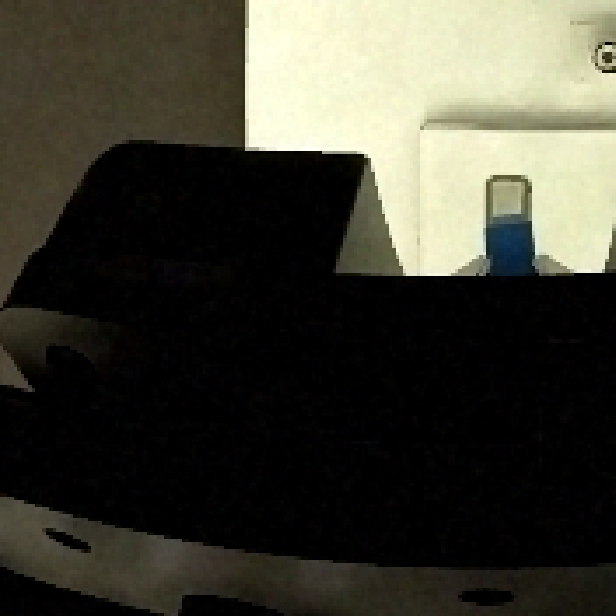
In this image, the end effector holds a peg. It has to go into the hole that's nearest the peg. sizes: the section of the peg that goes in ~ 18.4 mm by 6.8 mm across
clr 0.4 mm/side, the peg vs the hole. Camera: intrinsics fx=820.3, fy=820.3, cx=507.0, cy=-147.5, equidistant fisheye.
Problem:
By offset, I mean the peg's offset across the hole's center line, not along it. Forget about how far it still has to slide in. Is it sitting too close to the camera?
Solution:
Yes

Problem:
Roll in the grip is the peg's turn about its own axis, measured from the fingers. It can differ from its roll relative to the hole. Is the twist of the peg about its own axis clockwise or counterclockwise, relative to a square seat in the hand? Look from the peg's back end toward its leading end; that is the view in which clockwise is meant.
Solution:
Counterclockwise

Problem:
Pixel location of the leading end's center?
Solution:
[513, 252]

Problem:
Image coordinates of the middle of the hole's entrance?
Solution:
[508, 217]

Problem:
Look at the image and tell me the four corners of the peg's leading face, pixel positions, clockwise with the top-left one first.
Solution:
[492, 216], [523, 212], [533, 286], [503, 290]

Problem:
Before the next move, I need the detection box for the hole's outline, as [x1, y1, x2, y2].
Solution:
[494, 183, 522, 250]

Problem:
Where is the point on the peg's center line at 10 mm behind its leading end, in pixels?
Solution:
[514, 269]

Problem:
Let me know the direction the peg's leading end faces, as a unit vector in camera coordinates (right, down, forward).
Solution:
[-0.01, 0.10, 0.99]

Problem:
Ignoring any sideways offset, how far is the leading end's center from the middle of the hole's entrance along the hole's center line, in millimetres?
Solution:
Can't tell exactly from this far: about 31 to 55 mm. A closer look would settle it.

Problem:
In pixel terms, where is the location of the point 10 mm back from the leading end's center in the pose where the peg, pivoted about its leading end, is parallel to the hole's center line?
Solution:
[513, 266]

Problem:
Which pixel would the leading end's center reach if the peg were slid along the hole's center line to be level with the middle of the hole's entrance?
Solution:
[513, 201]

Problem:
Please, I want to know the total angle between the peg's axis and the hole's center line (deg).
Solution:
4°
